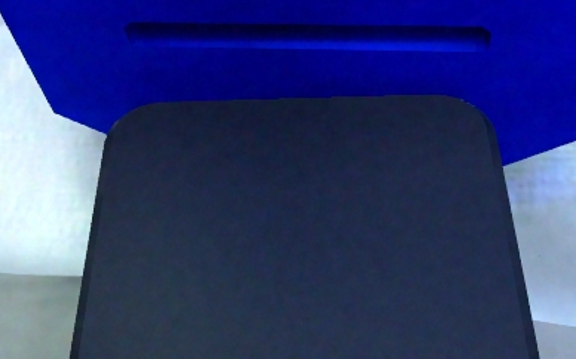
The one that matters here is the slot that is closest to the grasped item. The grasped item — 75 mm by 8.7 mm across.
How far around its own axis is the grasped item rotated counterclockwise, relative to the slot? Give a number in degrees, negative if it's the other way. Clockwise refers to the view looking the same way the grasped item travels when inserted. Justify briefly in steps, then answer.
Across its leading end, its midline runs from (138, 111) to (459, 102)
Matched to the slot, that would run from (139, 115) to (459, 98)
So it's rolled about 2° clockwise
Answer: -2
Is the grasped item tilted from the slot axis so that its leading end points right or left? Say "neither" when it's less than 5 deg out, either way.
neither
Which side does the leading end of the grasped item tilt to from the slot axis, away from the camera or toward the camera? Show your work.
If it were straight, the grasped item would be seen about 61° from end-on
It's seen about 44° from end-on
Its rear end leans 61 - 44 = 17° toward the camera, so its leading end points away from the camera
Answer: away
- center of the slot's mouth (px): (301, 36)
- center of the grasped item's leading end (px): (295, 107)
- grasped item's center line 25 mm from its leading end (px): (296, 201)
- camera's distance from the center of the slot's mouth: 23.8 cm
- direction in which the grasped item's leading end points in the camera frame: [0.08, -0.67, 0.74]
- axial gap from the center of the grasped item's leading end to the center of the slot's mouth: 16.8 mm
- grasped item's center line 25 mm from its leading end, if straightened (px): (285, 221)
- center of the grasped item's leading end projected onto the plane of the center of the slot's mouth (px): (301, 37)
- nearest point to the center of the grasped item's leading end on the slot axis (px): (295, 106)
